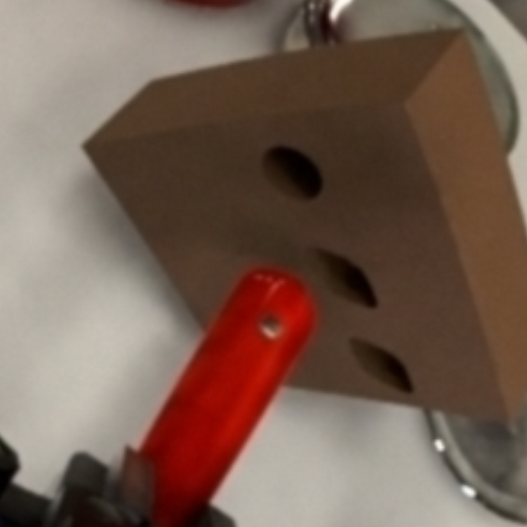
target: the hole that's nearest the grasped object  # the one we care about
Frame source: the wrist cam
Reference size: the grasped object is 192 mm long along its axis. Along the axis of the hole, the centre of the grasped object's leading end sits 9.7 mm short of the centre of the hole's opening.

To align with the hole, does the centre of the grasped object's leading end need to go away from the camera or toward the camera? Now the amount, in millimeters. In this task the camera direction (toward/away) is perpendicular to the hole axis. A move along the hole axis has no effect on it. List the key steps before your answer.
Leading end at (292, 280), hole at (341, 277)
Gap along the axis ≈ 9.7 mm
Pushed straight in, it lands at (312, 252)
Its miss has a component of 4.1 px toward the camera
Scale that way ≈ 2.68 px/mm
Offset = 4.1 / 2.68 = 1.5 mm
So: Away, 1.5 mm
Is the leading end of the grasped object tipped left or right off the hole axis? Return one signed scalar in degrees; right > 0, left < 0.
-4
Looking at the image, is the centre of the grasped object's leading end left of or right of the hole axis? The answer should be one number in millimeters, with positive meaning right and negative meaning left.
-8.7
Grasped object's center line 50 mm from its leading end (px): (180, 464)
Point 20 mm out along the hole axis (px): (300, 337)
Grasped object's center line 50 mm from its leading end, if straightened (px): (167, 453)
